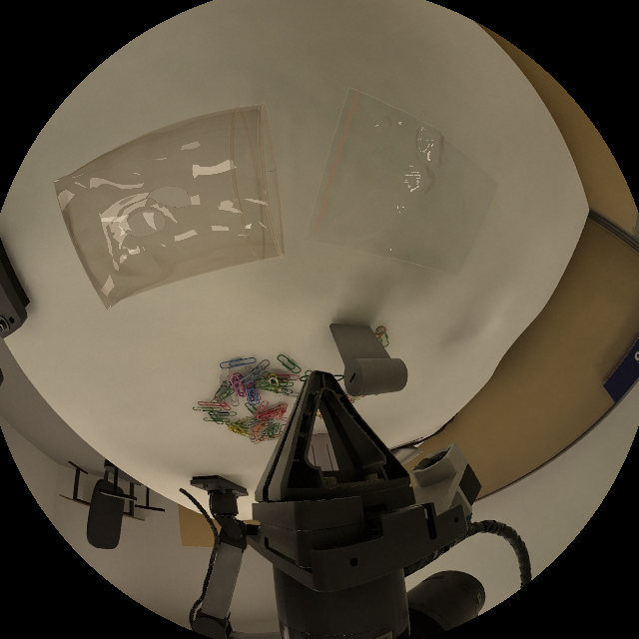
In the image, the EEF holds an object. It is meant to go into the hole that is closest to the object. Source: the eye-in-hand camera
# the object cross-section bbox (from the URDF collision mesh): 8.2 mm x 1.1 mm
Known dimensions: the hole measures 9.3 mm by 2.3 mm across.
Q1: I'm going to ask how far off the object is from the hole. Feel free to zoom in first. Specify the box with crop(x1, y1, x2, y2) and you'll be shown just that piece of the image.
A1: crop(280, 340, 380, 440)
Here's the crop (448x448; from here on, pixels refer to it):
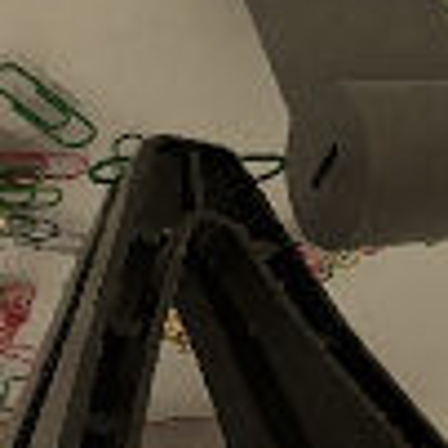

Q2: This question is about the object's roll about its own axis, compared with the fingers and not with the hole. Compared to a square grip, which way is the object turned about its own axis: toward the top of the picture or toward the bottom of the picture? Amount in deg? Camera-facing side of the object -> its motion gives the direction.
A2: Unclear from this view: somewhere between 23° up and 13° down. A closer look or another angle would help.

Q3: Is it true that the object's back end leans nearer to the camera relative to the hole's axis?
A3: yes

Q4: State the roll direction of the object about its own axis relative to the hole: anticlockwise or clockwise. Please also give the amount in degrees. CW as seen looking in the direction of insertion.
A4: Can't tell exactly from this view: somewhere between 20° clockwise and 15° anticlockwise. A closer look or another angle would help.

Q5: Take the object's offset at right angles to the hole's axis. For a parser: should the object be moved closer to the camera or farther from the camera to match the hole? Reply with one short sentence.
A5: It should be moved closer to the camera.

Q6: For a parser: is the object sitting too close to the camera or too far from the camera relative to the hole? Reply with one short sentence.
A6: It is too far from the camera.
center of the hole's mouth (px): (324, 167)
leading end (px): (282, 168)
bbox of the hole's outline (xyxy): [309, 140, 340, 194]
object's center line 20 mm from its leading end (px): (163, 171)
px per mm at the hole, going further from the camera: 3.6
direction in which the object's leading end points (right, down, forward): [0.86, 0.11, 0.50]
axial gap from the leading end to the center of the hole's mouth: 0.31 cm
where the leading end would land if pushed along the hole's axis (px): (300, 167)
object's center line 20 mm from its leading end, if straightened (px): (154, 173)
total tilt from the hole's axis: 8°
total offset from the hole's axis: 0.69 cm
